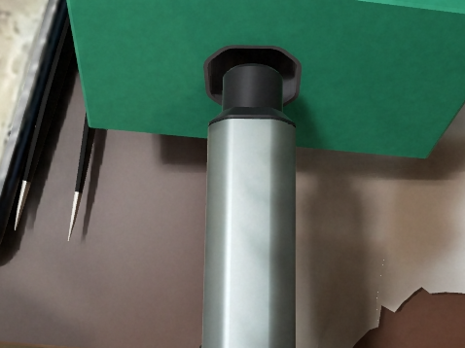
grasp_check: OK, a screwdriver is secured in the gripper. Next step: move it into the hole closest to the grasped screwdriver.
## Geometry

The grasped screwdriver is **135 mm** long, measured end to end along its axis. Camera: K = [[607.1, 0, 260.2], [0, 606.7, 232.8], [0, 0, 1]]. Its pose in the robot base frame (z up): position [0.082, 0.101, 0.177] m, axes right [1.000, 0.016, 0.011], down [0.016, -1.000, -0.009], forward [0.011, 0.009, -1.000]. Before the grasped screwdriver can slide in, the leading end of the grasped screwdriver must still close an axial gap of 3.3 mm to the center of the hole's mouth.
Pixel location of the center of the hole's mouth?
(252, 80)
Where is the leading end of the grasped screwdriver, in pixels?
(253, 74)
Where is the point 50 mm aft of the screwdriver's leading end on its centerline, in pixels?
(249, 332)
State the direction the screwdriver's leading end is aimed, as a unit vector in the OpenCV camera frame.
[0.01, -0.98, 0.18]
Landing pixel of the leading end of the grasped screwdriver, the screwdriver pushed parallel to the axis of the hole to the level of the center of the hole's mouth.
(253, 61)
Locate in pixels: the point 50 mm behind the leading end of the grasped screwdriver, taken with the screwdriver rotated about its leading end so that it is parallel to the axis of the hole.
(248, 317)
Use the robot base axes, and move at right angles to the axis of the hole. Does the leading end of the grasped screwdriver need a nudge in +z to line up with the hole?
no
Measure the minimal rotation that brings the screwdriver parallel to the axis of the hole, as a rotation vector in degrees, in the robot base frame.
[-17, 0, 0]
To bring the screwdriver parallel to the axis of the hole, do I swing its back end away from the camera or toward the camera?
toward
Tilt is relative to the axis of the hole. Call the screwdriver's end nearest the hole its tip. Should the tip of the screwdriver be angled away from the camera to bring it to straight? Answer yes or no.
yes
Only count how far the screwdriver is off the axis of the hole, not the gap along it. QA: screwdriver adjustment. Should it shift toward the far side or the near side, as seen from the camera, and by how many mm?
Far side, 5 mm
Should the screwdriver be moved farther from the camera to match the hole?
Yes
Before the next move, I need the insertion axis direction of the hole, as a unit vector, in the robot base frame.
[0.00, 0.89, -0.45]
